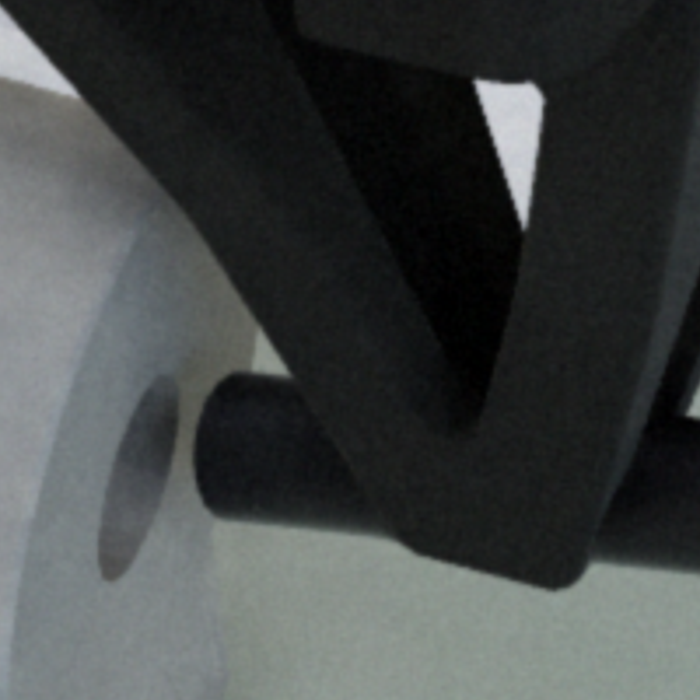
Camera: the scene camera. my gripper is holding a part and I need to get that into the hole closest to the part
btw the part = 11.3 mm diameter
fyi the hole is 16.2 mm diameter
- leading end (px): (236, 446)
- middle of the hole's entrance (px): (139, 477)
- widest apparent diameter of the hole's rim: 218 px
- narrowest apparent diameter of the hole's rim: 56 px
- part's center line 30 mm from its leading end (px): (580, 484)
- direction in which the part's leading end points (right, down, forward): [-0.83, -0.09, 0.55]
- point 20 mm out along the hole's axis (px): (389, 550)
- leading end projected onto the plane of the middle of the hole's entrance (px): (150, 422)
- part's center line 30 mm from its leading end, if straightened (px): (616, 556)
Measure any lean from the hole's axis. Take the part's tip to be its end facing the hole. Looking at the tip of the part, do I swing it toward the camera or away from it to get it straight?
Toward
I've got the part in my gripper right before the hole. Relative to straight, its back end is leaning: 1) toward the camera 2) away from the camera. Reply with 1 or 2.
1
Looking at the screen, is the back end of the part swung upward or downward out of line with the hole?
upward
